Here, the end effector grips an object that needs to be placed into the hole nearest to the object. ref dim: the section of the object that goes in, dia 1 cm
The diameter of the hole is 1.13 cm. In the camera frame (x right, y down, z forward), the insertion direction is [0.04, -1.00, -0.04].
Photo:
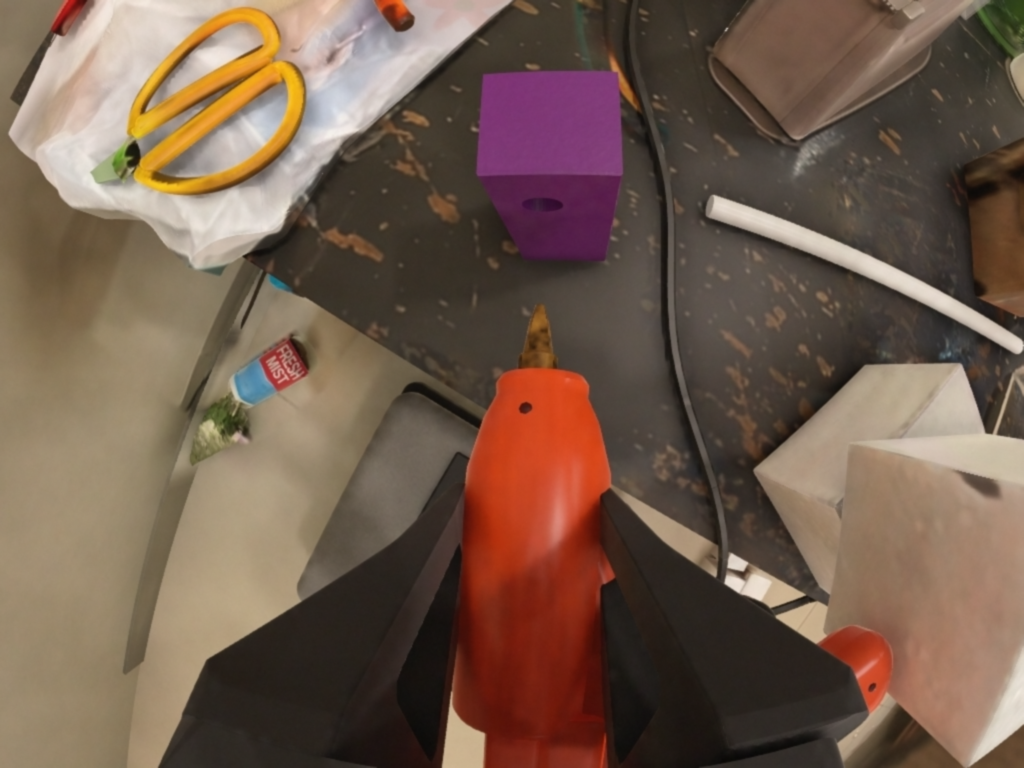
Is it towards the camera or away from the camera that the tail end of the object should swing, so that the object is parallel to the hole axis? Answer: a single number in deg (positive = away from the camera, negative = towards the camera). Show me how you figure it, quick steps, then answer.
If it were straight, the object would be seen about 83° from end-on
It's seen about 68° from end-on
Its tail end leans 83 - 68 = 15° towards the camera, so its leading end points away from the camera
Answer: +15
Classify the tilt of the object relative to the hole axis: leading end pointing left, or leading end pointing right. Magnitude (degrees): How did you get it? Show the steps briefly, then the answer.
Leading end at (539, 305)
50 mm back along its center line: (530, 504)
If it were straight, that would be at (532, 496)
The difference has a component of 1.3 px left
At about 3.99 px/mm, that's 1.3 / 3.99 = 0.3 mm
Its tail end leans asin(0.3 / 50) = 0° that way
Answer: 0 degrees
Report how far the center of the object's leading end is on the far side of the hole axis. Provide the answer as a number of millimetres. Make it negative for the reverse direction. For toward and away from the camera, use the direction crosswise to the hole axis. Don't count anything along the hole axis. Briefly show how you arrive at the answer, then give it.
Leading end at (539, 305), hole at (542, 204)
Gap along the axis ≈ 28.5 mm
Pushed straight in, it lands at (542, 201)
Its miss has a component of 3.1 px towards the camera
Scale that way ≈ 1.23 px/mm
Offset = 3.1 / 1.23 = 2.5 mm
Answer: -2.5
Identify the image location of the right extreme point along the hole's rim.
(563, 205)
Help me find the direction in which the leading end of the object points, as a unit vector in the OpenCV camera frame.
[0.06, -0.97, 0.22]
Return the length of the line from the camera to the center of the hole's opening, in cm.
13.2 cm
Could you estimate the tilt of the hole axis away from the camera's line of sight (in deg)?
70
